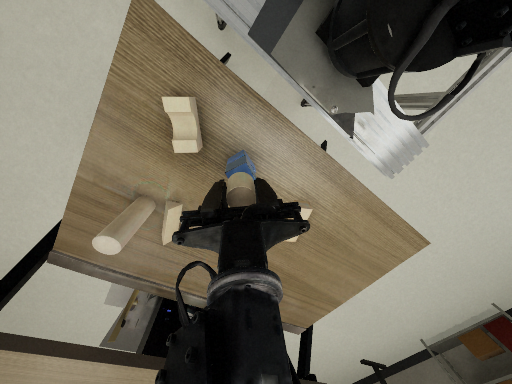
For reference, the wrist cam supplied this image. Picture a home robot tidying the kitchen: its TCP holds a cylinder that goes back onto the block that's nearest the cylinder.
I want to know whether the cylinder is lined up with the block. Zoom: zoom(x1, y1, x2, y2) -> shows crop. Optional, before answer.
zoom(190, 140, 290, 240)
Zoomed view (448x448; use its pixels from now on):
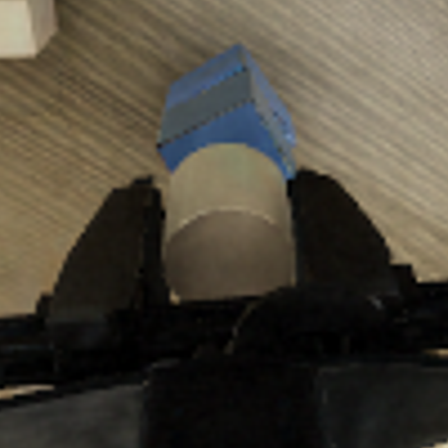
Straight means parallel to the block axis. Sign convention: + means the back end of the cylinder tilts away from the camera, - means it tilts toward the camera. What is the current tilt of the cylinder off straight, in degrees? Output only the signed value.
+6
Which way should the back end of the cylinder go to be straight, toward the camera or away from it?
Toward the camera, by 6°.
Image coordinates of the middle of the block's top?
(228, 169)
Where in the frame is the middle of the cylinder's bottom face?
(228, 195)
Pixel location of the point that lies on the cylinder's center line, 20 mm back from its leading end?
(229, 240)
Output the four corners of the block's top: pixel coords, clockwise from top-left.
(150, 148), (253, 96), (303, 189), (206, 236)
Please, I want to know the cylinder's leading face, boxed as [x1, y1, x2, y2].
[168, 142, 287, 244]
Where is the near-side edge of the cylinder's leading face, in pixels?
(226, 142)
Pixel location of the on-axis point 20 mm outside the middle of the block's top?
(229, 201)
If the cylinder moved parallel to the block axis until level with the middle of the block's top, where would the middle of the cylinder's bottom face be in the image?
(227, 171)
